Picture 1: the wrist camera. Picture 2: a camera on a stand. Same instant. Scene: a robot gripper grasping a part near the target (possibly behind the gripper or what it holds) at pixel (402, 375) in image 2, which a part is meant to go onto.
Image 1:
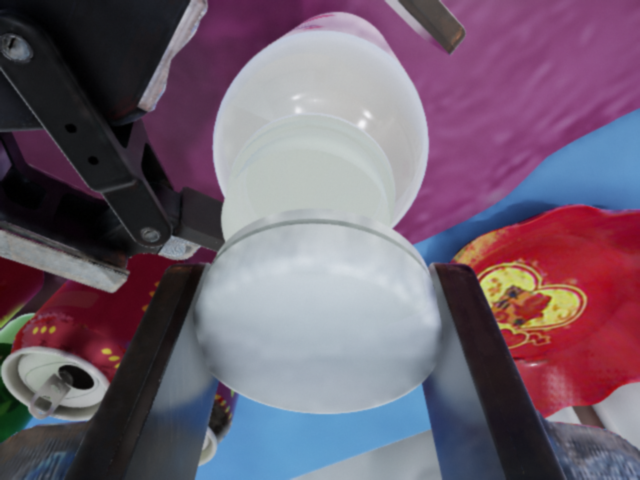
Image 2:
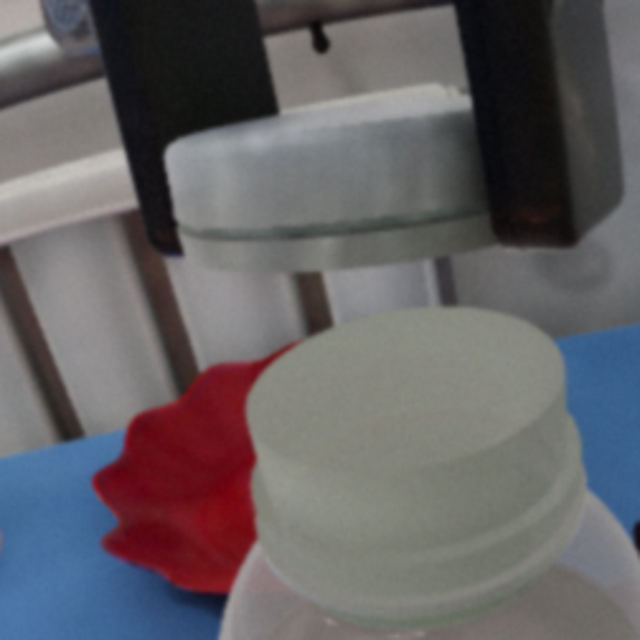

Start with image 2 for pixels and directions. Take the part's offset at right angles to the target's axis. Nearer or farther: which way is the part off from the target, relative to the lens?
Farther
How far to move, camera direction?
5.9 mm toward the camera.
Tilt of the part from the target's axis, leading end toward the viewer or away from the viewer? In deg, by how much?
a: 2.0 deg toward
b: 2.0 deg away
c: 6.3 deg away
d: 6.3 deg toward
d
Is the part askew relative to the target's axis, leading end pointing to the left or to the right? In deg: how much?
Left, 4.1 deg
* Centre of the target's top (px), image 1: (305, 231)
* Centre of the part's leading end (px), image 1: (319, 298)
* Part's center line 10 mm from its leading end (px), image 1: (316, 345)
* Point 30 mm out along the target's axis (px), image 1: (288, 337)
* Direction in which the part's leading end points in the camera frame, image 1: [0.05, -0.63, 0.78]
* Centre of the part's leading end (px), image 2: (367, 222)
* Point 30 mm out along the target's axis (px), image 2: (346, 101)
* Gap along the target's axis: 15.8 mm
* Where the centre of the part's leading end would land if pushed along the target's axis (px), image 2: (393, 352)
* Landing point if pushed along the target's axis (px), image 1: (323, 250)
